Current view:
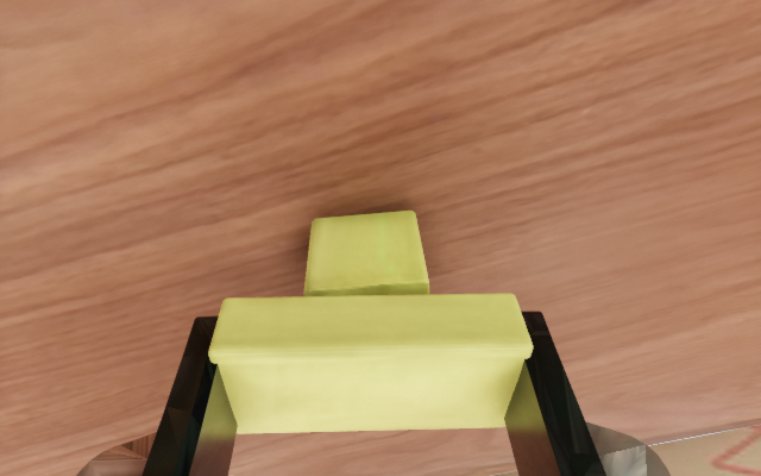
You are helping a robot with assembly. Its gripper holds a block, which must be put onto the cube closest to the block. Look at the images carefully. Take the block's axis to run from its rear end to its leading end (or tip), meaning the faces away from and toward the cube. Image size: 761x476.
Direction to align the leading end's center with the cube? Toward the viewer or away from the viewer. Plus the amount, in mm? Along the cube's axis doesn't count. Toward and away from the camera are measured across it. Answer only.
away, 5.0 mm
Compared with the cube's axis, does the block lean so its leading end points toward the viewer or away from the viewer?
toward
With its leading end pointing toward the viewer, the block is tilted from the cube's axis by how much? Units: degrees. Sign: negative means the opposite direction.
4
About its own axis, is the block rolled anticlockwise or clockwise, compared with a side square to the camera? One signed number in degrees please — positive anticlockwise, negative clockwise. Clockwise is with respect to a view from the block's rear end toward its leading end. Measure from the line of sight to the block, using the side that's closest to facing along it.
-1
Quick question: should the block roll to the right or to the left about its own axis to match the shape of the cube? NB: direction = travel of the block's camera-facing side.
left
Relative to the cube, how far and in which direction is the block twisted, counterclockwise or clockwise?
It's twisted 5° clockwise.
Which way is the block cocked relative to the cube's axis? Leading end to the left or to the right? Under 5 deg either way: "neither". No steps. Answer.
neither
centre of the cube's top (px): [370, 331]
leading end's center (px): [370, 337]
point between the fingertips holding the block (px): [369, 324]
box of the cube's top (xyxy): [299, 280, 432, 375]
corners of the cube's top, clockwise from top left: [299, 291], [430, 280], [432, 365], [319, 375]
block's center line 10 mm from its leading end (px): [371, 375]
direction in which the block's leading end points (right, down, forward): [-0.03, -0.64, 0.77]
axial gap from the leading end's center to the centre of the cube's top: 6.6 mm
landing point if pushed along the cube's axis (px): [369, 316]
